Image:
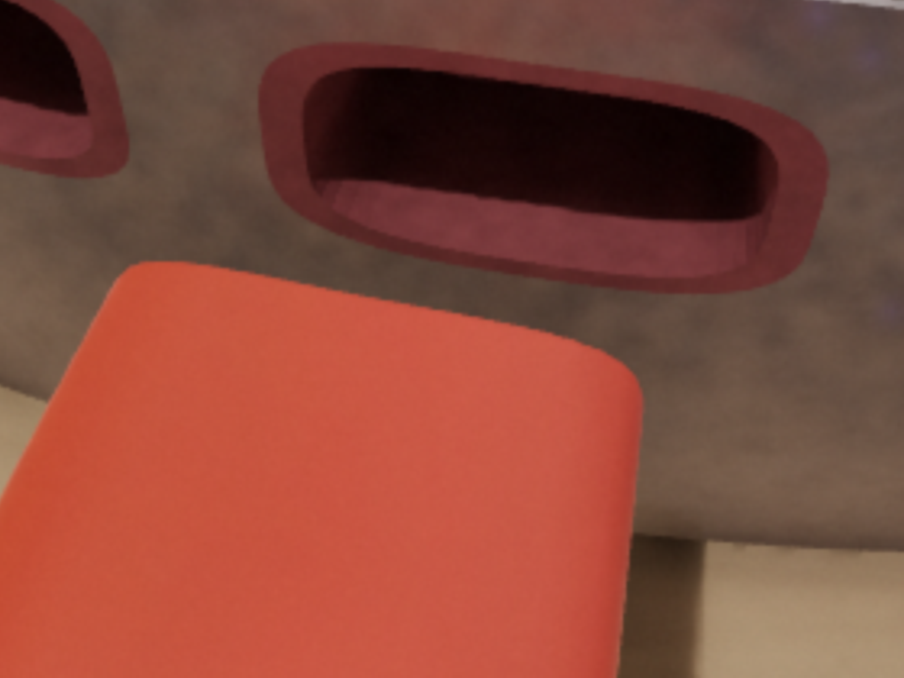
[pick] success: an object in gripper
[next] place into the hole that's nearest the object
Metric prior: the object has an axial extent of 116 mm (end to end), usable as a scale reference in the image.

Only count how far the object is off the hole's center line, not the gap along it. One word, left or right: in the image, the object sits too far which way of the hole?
left
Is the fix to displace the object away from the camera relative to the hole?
No
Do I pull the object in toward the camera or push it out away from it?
Pull it in toward the camera, 5 mm.
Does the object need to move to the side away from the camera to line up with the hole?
No
